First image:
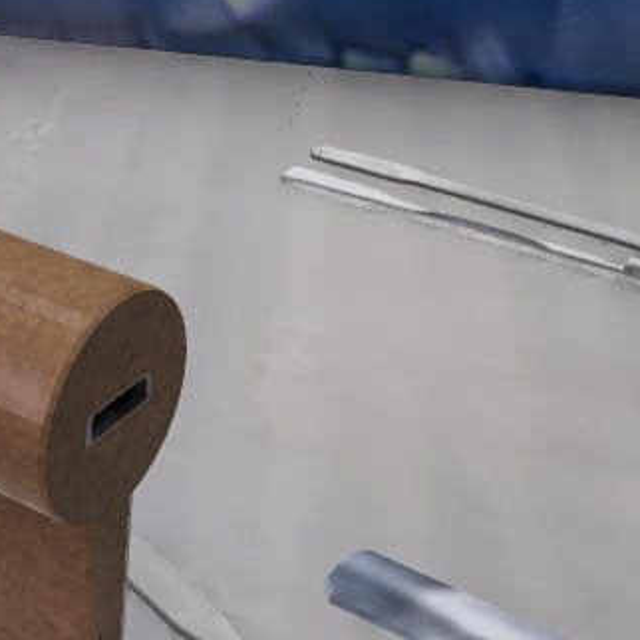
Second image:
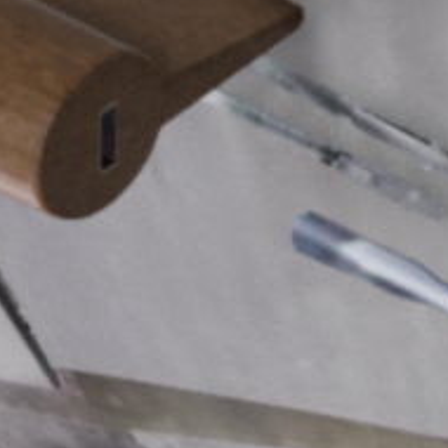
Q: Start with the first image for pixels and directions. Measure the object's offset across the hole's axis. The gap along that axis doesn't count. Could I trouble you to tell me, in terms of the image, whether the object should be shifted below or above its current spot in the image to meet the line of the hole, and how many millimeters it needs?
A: Above, 5.4 mm

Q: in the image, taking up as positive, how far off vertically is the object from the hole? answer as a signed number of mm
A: -5.4 mm

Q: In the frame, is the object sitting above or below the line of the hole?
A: Below
